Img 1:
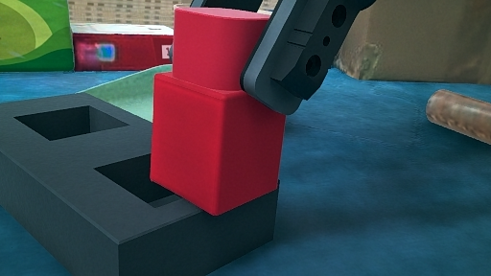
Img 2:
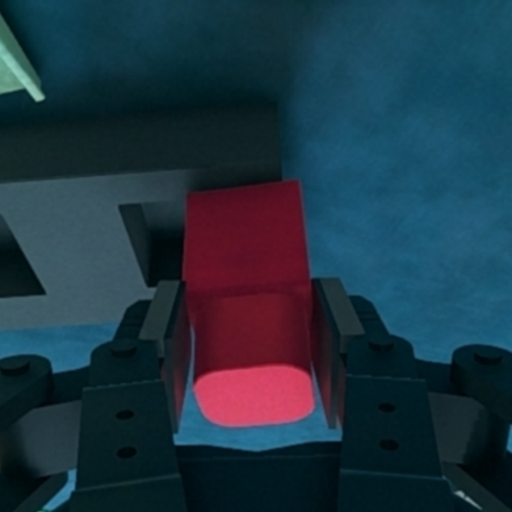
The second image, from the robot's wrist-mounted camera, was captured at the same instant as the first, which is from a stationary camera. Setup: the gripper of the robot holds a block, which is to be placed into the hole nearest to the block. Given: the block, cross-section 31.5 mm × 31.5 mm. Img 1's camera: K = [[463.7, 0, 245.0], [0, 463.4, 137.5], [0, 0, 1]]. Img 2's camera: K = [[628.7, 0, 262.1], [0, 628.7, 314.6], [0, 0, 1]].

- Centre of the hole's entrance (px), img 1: [166, 173]
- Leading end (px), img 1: [214, 184]
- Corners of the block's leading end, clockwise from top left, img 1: [149, 181], [214, 160], [278, 188], [214, 217]
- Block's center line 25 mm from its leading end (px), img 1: [220, 115]
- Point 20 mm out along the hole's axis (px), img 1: [168, 120]
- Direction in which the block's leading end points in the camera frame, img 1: [-0.09, 0.94, 0.33]
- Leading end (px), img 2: [250, 225]
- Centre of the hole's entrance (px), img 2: [193, 245]
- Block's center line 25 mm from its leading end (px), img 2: [252, 291]
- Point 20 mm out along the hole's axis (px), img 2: [191, 296]
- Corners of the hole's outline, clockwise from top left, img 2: [117, 204], [249, 194], [260, 280], [146, 287]
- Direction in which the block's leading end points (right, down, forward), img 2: [-0.03, -0.80, 0.60]
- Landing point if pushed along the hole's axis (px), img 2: [250, 224]
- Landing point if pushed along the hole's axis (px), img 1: [214, 185]
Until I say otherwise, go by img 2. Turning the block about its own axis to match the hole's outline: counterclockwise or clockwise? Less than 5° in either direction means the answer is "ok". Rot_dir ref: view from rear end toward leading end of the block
ok
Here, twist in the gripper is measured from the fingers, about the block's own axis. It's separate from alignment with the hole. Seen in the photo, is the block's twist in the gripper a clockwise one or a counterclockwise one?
It's a counterclockwise twist.
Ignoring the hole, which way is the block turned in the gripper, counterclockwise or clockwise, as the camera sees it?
It's turned counterclockwise in the gripper.
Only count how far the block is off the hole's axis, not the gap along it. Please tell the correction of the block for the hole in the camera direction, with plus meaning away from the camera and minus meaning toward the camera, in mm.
+9 mm
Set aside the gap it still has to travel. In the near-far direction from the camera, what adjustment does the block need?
Move it farther from the camera.
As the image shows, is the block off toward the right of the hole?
Yes
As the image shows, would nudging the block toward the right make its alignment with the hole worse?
Yes
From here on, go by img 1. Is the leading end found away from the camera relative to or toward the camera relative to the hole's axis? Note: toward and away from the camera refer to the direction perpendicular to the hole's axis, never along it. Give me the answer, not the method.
Toward
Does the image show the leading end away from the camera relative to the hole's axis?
No
